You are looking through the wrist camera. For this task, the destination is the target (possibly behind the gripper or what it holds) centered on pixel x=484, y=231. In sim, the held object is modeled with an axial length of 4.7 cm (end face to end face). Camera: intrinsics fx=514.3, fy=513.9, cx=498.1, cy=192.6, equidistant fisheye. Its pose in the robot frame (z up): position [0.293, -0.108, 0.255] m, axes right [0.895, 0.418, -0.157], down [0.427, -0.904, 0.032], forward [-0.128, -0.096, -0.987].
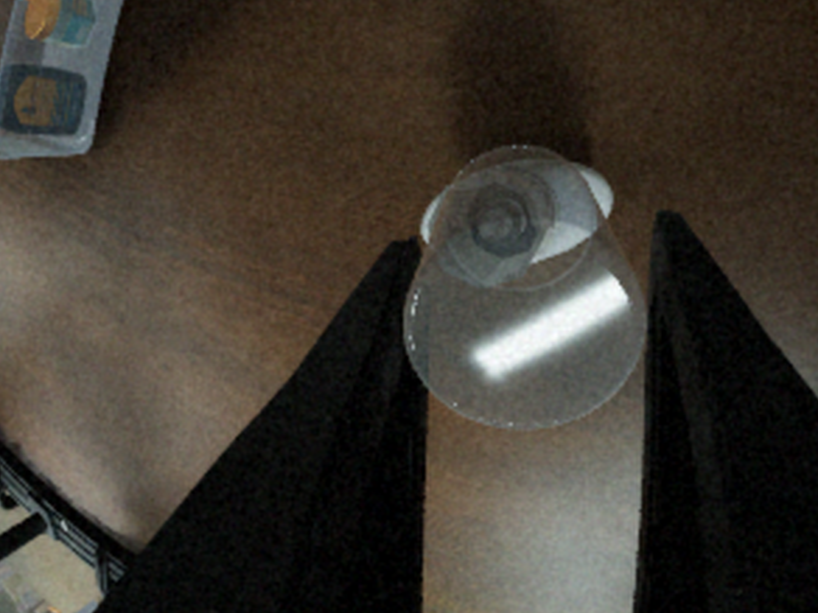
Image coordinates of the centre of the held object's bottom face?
(519, 221)

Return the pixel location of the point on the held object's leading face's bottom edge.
(518, 292)

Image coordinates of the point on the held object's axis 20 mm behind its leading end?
(521, 258)

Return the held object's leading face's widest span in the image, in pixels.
155

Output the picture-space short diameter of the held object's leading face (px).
146

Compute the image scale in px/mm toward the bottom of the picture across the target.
4.6

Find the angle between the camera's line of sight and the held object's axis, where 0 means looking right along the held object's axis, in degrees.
17.8

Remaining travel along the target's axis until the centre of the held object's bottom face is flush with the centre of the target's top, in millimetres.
Unclear from nearly end-on: about 0 to 9 mm. A look from the side would help.

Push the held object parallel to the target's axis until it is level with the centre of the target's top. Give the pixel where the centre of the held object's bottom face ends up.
(523, 219)

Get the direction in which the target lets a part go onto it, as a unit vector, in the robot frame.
[0.00, 0.00, -1.00]

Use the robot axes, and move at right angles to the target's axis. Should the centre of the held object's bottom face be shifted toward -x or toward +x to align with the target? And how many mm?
6.5 mm -x

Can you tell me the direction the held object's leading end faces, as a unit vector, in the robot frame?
[-0.21, 0.14, -0.97]

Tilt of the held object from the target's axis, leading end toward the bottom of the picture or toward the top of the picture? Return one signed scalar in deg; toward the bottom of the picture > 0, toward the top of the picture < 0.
-12.7

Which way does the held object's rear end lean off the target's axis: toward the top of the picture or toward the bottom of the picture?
Down

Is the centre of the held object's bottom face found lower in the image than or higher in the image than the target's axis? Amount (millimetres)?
2.8 mm higher

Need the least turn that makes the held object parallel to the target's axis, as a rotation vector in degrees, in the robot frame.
[-8, -12, 0]

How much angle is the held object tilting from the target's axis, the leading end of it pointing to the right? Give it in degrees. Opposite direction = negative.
-7.4

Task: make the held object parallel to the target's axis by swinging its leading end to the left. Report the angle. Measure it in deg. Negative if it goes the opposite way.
-7.4
